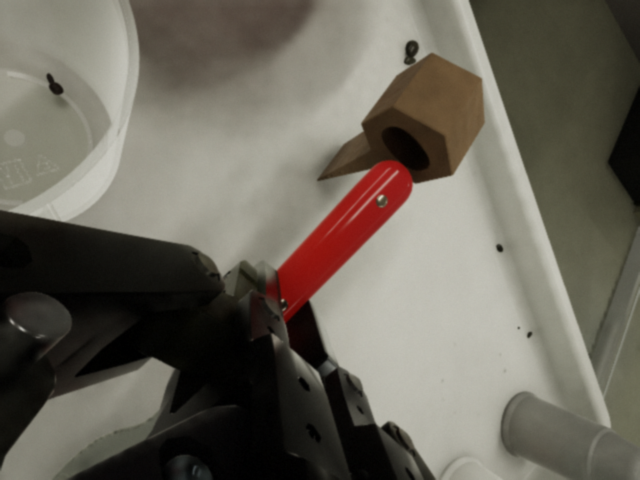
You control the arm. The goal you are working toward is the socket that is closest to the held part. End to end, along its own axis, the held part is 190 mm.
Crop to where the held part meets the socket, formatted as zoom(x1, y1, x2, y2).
zoom(250, 80, 520, 350)
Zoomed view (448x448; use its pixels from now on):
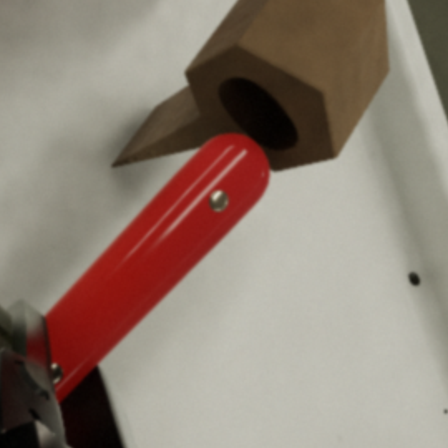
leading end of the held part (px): [256, 146]
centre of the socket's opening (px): [257, 115]
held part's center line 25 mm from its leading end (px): [179, 226]
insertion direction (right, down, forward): [0.55, -0.78, 0.29]
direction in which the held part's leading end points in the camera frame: [0.69, -0.71, 0.12]
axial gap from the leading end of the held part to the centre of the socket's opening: 3.3 mm
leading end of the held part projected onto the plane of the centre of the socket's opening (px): [264, 135]
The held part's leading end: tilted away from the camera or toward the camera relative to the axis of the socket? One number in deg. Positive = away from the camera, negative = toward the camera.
-9
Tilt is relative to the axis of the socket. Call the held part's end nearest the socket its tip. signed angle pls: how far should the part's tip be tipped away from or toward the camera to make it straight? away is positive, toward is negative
+9°
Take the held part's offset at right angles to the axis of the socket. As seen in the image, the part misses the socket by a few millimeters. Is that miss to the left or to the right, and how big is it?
To the right, 3.6 mm
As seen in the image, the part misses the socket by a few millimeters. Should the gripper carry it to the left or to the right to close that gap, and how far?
To the left, 3.6 mm
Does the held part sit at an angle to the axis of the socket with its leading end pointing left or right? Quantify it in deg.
10 degrees right
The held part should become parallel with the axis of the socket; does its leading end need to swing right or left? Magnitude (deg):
10 degrees left
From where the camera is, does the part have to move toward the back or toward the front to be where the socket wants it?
front
